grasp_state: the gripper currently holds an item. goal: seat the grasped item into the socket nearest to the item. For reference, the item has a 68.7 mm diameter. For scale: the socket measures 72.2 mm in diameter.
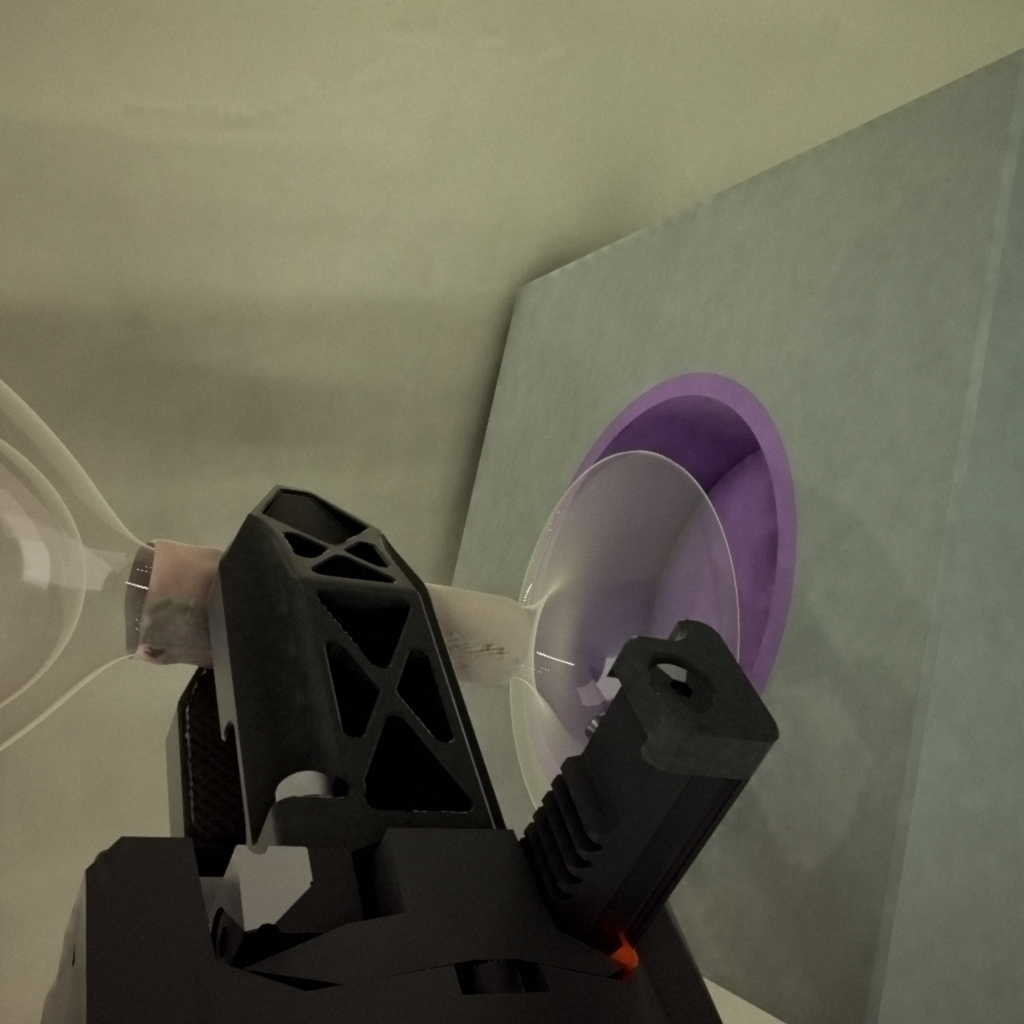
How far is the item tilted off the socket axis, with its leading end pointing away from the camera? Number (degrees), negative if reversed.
1
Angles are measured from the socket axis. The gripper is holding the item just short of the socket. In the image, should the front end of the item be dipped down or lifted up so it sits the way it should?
down
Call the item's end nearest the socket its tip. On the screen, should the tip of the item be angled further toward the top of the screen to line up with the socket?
No
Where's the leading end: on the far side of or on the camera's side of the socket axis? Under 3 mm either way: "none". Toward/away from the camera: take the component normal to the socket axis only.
camera's side
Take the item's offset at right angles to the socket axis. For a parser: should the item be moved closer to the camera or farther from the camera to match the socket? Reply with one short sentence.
It should be moved farther from the camera.
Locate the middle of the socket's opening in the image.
(638, 593)
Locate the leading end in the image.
(613, 652)
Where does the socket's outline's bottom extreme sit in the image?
(588, 796)
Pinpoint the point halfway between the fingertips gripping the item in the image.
(275, 545)
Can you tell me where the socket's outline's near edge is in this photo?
(767, 619)
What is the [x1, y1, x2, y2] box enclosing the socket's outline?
[534, 396, 777, 803]
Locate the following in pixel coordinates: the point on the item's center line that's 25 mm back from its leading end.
(479, 638)
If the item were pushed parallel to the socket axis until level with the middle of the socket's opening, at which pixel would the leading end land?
(636, 658)
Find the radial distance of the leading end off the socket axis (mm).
11.8
